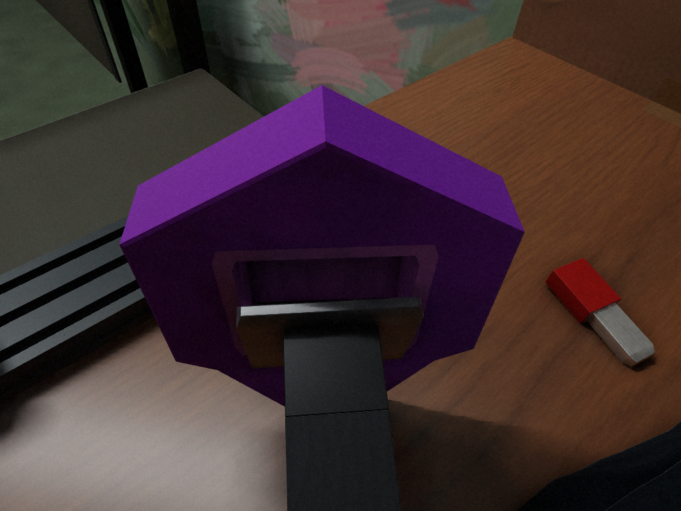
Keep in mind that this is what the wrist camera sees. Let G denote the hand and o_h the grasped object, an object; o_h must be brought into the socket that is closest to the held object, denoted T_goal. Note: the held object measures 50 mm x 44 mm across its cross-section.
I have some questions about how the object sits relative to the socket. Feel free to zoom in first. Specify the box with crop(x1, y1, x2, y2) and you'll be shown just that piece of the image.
crop(100, 91, 520, 511)
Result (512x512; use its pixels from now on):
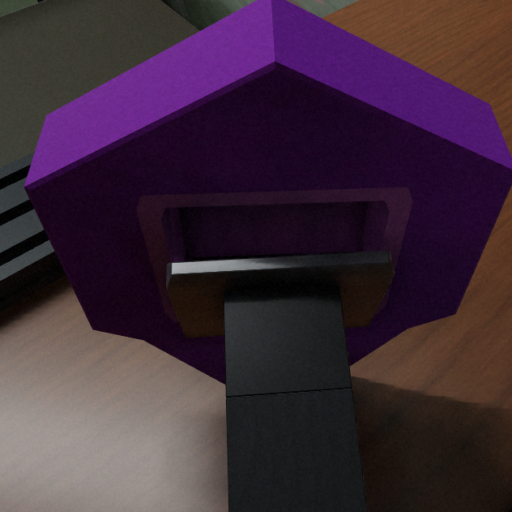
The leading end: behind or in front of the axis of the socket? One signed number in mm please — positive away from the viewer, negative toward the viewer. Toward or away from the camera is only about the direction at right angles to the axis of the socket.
4.0
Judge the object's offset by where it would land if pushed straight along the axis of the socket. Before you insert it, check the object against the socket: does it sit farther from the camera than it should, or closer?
Farther
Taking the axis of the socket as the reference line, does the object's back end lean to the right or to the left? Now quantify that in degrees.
right, 1°
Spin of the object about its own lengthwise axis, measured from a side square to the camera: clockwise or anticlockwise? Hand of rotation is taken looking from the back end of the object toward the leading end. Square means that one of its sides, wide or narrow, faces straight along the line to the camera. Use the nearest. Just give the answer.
clockwise
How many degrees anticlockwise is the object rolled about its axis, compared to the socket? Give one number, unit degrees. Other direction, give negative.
-1
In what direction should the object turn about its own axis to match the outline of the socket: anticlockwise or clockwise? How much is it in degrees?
anticlockwise, 1°
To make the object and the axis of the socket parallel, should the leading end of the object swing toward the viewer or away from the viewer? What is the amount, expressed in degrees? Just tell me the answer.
away, 11°
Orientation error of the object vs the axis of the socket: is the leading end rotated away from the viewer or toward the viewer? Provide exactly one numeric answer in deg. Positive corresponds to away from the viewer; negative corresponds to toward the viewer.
-11
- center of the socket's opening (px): [276, 263]
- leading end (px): [278, 286]
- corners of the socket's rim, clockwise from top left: [158, 208], [391, 200], [368, 306], [183, 314]
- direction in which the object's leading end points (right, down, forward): [-0.08, -0.87, 0.49]
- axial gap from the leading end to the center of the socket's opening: 4.3 mm
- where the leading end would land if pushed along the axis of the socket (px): [277, 272]
